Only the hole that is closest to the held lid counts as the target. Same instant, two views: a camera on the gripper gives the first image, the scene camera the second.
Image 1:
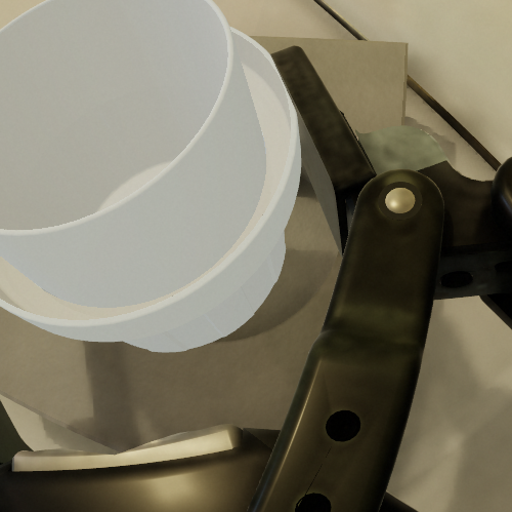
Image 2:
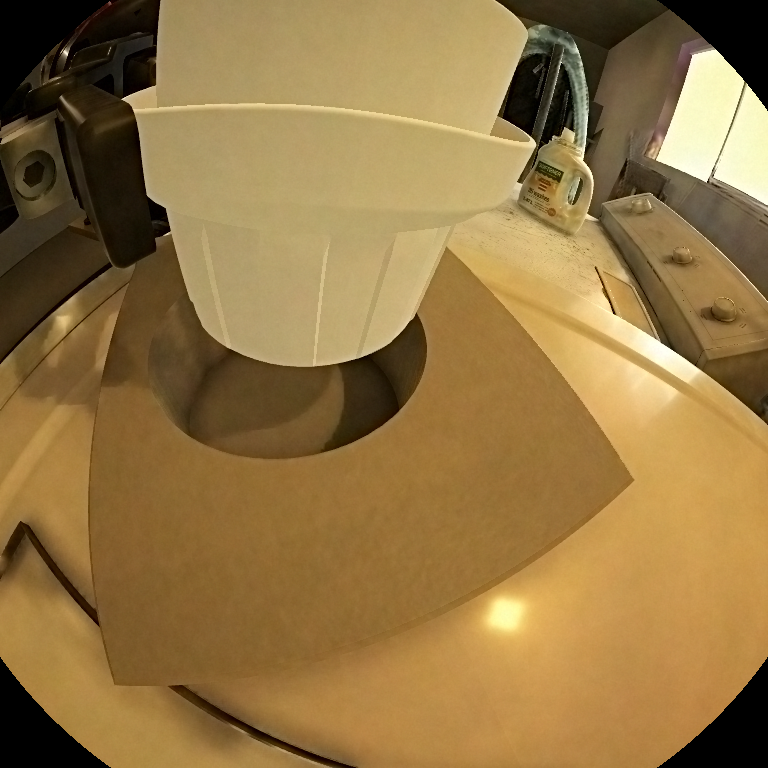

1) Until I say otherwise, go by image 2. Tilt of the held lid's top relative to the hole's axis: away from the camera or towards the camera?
Towards
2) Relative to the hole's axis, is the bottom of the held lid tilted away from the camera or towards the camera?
Away
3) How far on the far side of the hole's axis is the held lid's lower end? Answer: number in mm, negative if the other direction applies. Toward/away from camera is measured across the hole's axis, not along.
12.4
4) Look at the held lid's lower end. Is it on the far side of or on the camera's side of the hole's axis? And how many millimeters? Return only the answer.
12.4 mm to the far side
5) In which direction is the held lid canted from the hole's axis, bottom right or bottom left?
Left
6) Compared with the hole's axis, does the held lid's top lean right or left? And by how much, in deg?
2.3° right
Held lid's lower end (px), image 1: [176, 247]
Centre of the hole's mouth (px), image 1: [219, 220]
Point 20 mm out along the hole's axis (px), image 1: [200, 191]
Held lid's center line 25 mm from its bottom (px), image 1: [143, 200]
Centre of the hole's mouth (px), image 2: [284, 325]
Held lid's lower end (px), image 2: [305, 276]
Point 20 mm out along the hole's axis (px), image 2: [280, 249]
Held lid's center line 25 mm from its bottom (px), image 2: [314, 185]
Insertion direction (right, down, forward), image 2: [-0.16, 0.62, 0.77]
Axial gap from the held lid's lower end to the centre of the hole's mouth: 5.5 mm
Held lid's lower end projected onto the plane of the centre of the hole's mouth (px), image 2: [305, 293]
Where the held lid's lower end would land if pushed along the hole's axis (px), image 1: [182, 253]
